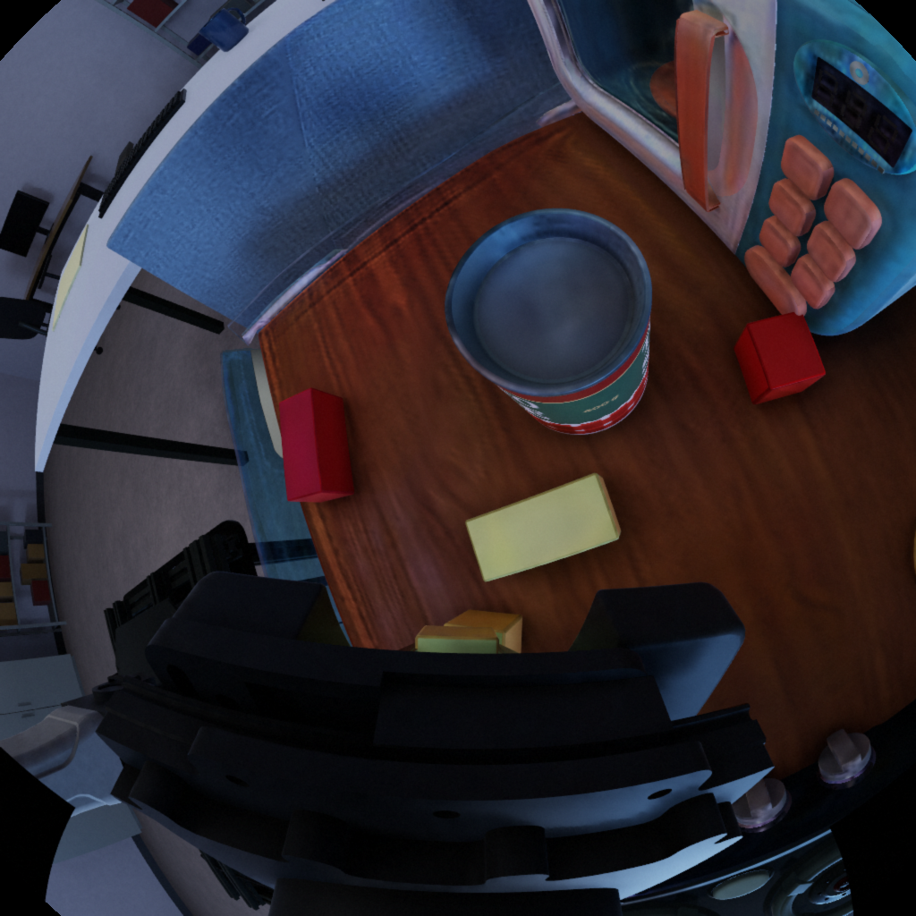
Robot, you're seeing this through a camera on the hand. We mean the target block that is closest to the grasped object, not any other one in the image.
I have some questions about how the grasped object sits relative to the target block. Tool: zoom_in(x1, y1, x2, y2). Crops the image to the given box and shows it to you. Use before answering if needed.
zoom_in(420, 580, 560, 720)
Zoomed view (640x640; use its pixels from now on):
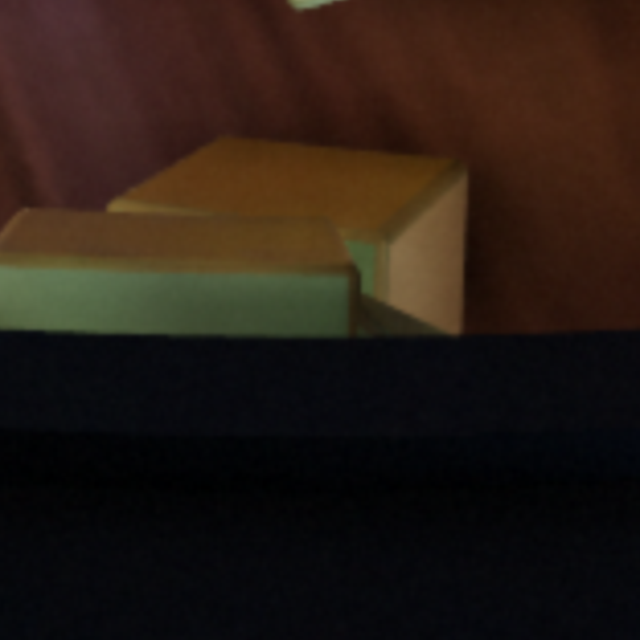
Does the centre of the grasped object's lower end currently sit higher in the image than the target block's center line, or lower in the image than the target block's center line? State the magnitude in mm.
Higher, 4.1 mm
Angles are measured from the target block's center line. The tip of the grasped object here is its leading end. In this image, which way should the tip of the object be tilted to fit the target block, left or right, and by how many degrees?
Right, 24 degrees
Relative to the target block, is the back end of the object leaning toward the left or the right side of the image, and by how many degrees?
Toward the right side, 24 degrees
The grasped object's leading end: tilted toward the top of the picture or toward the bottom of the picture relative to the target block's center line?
Down
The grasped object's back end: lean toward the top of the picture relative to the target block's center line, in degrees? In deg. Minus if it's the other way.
9
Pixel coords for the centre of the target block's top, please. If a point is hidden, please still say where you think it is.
(238, 354)
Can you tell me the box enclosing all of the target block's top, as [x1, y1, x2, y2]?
[102, 197, 388, 508]
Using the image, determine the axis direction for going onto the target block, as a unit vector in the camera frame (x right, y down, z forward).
[0.41, 0.10, 0.91]
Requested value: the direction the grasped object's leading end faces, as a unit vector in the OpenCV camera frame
[0.00, 0.26, 0.97]
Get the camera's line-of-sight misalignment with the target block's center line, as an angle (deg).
30 deg
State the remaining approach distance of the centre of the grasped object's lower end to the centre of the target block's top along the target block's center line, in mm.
16.3 mm
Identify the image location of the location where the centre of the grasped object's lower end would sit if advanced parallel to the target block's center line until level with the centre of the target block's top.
(241, 316)
